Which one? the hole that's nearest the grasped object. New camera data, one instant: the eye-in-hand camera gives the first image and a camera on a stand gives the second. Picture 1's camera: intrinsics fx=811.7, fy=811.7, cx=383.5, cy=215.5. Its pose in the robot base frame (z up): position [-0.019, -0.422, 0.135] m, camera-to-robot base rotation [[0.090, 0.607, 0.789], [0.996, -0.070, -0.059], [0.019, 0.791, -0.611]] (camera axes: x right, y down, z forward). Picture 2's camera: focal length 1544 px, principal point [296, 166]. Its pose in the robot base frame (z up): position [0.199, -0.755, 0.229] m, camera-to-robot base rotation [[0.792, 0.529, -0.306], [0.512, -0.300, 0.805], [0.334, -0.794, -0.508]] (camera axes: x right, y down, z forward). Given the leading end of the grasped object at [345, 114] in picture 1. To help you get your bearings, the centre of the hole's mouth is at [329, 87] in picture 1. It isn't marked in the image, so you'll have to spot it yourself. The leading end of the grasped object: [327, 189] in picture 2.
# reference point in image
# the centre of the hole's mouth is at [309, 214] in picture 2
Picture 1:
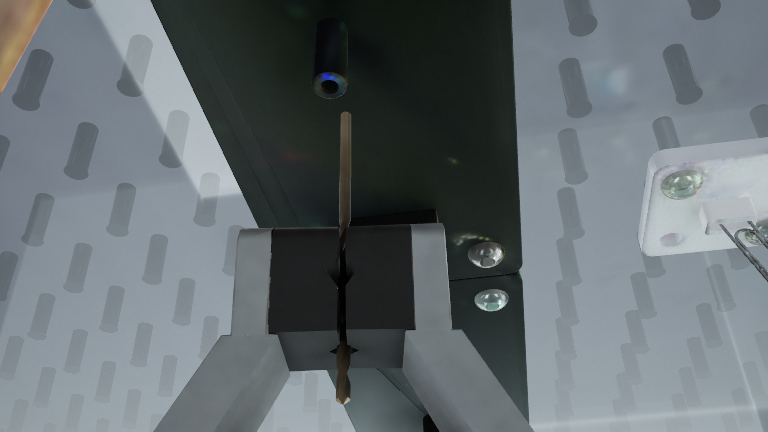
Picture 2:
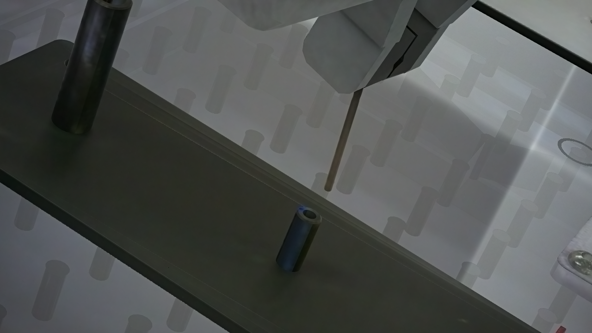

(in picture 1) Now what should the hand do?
Tilt the grasped object's back end 6° away from the camera, pivoting on its leading end. Move the grasped object 3.2 mm left. Then guide it straight in.
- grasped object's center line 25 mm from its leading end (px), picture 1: [344, 210]
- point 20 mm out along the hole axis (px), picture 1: [327, 165]
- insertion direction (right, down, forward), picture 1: [-0.02, -0.79, 0.61]
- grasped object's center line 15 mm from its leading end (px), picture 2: [343, 139]
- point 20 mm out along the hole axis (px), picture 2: [336, 151]
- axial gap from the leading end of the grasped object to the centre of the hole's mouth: 7.2 mm
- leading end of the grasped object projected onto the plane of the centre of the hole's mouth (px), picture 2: [317, 211]
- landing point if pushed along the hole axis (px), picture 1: [346, 88]
